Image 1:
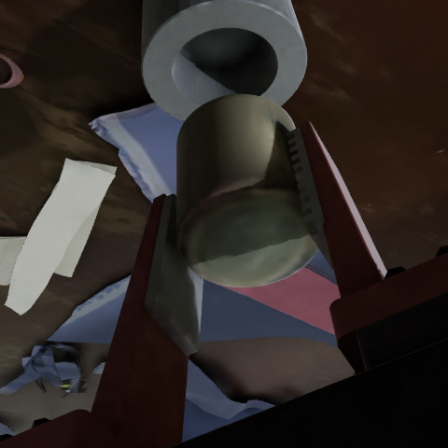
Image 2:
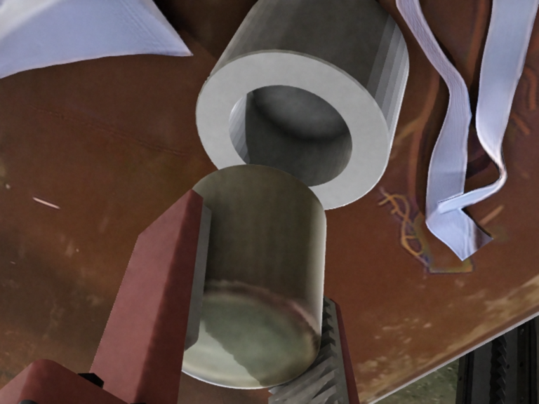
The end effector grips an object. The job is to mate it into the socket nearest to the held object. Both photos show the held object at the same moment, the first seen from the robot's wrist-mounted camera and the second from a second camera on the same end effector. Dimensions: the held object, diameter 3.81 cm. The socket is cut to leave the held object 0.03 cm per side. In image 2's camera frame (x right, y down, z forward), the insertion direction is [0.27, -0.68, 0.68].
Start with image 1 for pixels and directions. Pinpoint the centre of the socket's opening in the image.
[225, 70]

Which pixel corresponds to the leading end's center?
[236, 141]

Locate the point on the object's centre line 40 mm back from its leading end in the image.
[251, 238]

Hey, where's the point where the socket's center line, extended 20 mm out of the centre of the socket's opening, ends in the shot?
[231, 109]

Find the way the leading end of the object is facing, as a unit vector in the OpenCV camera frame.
[-0.10, -0.53, 0.84]

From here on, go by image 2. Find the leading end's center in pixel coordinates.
[255, 218]

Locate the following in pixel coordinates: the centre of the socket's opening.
[289, 139]

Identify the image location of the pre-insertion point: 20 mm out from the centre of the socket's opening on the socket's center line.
[271, 182]

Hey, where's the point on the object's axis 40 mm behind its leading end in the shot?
[234, 338]

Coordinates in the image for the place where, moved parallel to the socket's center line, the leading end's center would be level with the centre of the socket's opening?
[287, 140]

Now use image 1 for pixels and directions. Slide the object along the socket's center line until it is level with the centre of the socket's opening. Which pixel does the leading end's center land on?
[226, 71]

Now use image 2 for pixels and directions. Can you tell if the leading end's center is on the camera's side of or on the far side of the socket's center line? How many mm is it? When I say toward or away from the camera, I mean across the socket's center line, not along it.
Far side, 0.4 mm

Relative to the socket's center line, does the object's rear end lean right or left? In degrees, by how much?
Right, 9°

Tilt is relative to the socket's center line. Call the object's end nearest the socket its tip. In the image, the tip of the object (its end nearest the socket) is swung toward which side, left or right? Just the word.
left

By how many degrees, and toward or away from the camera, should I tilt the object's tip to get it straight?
7 degrees, toward the camera.

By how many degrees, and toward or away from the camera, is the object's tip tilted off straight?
7 degrees, away from the camera.

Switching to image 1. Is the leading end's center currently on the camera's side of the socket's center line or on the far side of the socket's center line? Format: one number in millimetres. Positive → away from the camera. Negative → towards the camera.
0.5

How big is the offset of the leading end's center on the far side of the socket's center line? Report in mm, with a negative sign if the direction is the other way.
0.5
